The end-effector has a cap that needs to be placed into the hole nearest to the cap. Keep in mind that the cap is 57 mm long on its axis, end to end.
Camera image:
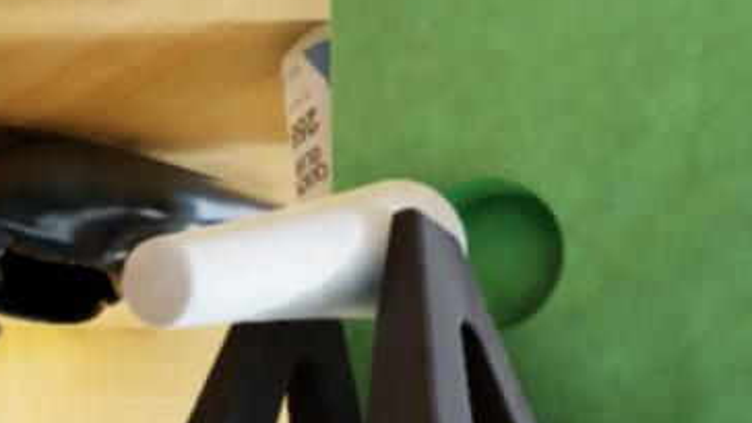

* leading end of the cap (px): (398, 248)
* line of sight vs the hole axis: 20 deg
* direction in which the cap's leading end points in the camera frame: [0.39, -0.02, 0.92]
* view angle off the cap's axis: 24 deg
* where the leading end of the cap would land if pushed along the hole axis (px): (438, 262)
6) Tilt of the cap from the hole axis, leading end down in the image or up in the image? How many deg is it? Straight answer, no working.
up, 10 deg
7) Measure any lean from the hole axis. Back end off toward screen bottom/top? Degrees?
Toward screen bottom, 10°
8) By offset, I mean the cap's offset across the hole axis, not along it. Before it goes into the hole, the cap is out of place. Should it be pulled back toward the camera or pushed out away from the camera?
Pulled back
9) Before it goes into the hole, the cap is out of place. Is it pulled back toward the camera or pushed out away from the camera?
Pushed out
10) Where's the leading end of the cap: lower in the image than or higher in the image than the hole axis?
lower
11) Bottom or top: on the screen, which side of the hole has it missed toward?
bottom
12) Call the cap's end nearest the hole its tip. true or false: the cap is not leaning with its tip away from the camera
false
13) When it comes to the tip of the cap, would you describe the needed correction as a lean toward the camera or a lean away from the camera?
Toward
